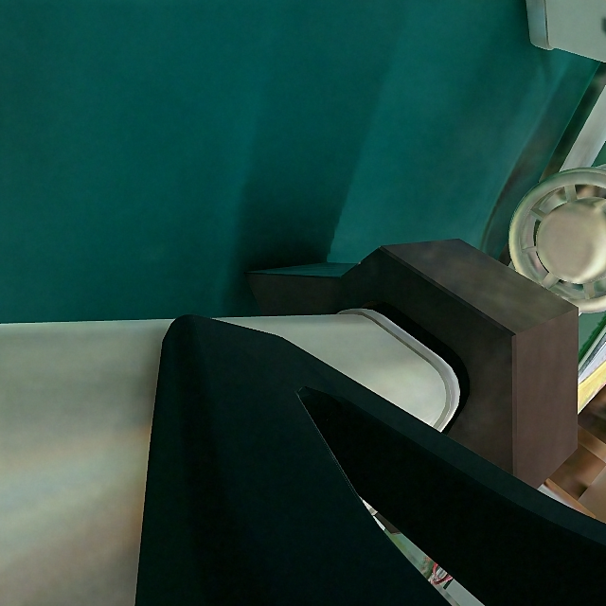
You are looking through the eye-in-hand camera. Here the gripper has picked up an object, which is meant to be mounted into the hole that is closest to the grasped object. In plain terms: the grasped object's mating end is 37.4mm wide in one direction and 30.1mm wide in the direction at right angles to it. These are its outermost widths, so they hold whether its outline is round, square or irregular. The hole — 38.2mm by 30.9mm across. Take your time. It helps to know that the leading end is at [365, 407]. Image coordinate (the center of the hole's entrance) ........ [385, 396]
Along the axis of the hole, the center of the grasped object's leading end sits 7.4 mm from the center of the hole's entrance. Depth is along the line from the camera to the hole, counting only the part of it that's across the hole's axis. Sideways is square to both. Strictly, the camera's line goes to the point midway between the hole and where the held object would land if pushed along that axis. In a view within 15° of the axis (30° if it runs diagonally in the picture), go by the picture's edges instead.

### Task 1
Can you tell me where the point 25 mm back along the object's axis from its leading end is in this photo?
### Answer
[305, 433]

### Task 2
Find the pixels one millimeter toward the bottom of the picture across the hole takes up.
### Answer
4.7

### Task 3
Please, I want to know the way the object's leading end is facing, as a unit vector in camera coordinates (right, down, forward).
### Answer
[0.51, 0.01, 0.86]

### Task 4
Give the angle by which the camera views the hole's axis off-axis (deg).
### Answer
40 deg

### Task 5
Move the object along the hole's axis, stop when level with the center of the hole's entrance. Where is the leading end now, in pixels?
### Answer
[385, 398]

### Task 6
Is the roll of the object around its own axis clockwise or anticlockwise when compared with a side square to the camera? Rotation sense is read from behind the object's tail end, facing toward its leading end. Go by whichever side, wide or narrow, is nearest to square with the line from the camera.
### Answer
anticlockwise

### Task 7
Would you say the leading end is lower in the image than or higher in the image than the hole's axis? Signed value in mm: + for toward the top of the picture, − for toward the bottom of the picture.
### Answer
-0.4

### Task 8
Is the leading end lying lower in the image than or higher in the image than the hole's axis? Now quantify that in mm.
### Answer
lower, 0.4 mm

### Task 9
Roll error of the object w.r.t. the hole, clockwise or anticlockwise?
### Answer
clockwise

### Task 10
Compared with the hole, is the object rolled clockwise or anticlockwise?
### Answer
clockwise

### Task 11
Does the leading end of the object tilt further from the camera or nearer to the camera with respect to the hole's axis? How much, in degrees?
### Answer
further, 17 deg

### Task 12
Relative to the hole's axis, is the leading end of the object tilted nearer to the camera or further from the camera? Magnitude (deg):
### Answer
further, 17 deg

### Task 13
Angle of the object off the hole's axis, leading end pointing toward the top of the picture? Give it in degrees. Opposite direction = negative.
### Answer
-1

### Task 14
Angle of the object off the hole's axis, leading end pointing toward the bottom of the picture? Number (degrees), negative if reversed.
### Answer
1
